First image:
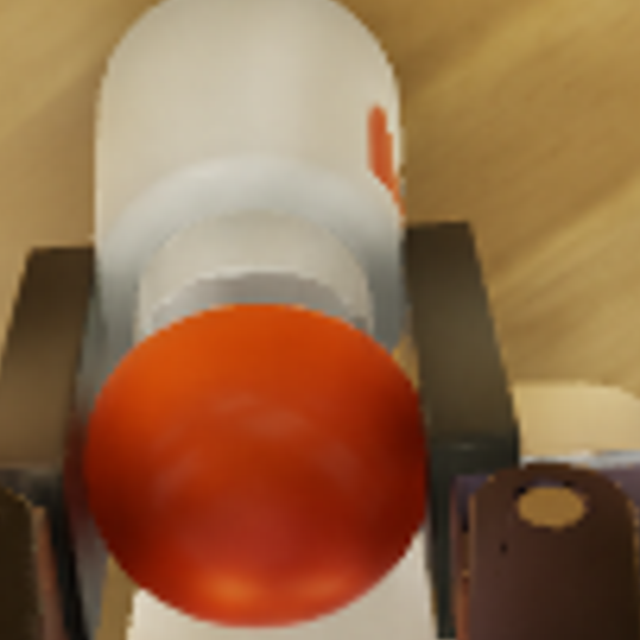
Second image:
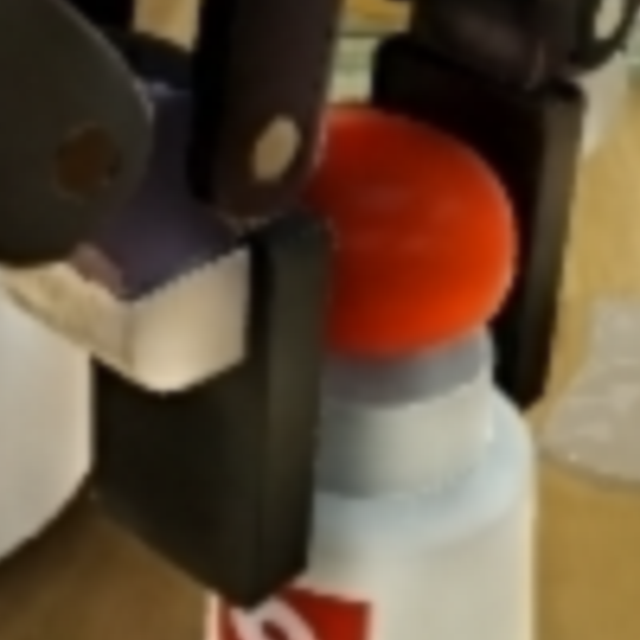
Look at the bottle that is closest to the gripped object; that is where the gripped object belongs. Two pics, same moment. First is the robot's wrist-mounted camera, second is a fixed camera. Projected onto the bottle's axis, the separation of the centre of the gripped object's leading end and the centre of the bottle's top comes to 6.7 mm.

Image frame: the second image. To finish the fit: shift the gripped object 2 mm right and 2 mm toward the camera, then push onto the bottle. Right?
Not yet. Tilt the gripped object's back end 4° left and 3° away from the camera, pivoting on its leading end. Then make that move, and push it straight on.
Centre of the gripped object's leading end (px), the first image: [258, 447]
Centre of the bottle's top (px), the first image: [255, 371]
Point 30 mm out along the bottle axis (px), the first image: [261, 613]
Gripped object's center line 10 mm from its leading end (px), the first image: [258, 518]
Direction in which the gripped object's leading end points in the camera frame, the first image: [-0.02, -0.46, 0.89]
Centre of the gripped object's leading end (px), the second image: [351, 262]
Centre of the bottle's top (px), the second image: [376, 337]
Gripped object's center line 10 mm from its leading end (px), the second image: [359, 168]
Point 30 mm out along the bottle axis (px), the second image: [381, 38]
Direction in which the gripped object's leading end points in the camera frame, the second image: [-0.10, 0.88, 0.46]
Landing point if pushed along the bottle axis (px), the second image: [350, 324]
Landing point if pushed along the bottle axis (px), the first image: [257, 400]
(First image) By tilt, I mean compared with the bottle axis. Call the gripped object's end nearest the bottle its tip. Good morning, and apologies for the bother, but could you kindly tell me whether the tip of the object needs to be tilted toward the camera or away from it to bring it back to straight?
Toward
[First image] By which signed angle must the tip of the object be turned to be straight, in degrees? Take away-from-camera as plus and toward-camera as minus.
-4°
